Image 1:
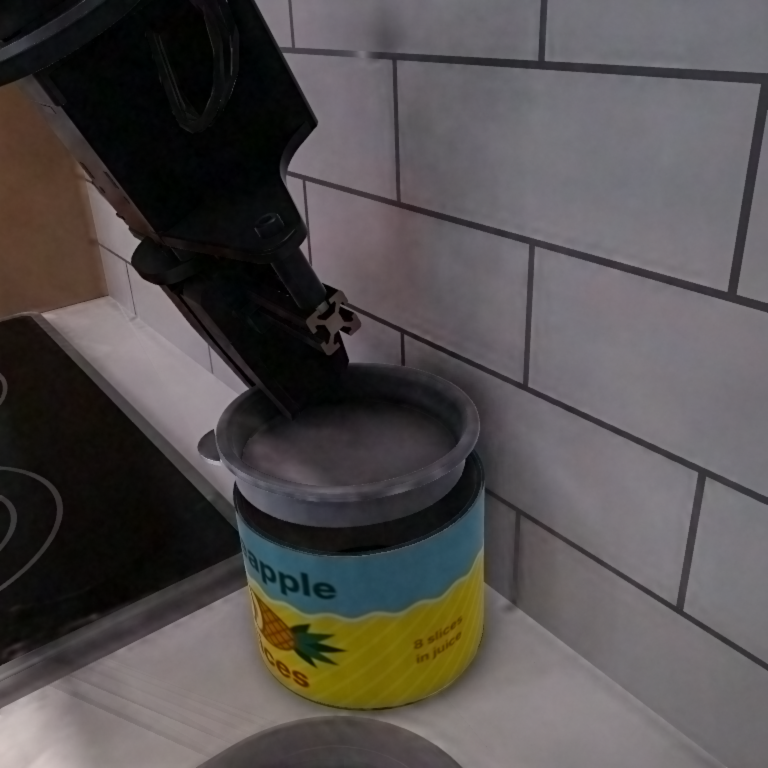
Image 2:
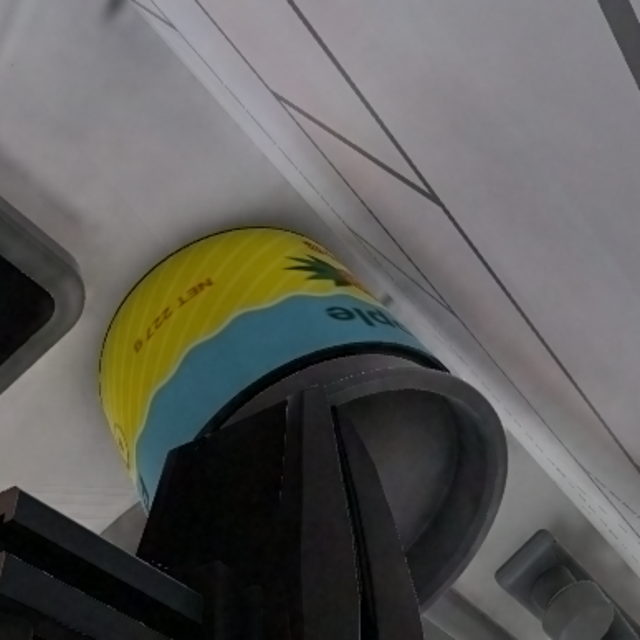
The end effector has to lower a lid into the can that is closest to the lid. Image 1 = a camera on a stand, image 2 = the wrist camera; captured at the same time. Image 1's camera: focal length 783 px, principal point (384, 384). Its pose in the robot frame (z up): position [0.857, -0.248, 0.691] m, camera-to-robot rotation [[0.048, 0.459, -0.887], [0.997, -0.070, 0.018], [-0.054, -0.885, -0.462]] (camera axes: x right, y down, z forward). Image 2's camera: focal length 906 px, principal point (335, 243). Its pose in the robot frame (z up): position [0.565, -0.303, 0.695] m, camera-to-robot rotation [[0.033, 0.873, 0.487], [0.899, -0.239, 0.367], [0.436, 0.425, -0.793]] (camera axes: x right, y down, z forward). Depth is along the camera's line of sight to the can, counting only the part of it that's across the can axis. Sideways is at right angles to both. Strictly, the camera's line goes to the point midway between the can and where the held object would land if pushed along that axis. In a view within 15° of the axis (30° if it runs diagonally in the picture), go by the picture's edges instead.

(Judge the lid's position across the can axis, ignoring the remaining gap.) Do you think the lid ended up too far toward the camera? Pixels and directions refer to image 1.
No

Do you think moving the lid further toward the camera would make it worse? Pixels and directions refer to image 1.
No

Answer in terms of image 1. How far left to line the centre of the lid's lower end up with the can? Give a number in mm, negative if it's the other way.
-2
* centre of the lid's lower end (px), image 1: (350, 458)
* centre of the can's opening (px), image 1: (358, 476)
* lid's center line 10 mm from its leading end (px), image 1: (348, 424)
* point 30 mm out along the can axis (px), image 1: (350, 371)
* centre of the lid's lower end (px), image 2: (324, 492)
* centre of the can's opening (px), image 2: (325, 487)
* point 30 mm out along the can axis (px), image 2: (404, 604)
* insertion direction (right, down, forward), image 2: [-0.44, -0.43, 0.79]
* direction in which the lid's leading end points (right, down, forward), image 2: [-0.46, -0.42, 0.79]
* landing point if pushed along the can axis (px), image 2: (316, 479)
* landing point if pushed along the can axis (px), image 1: (351, 470)
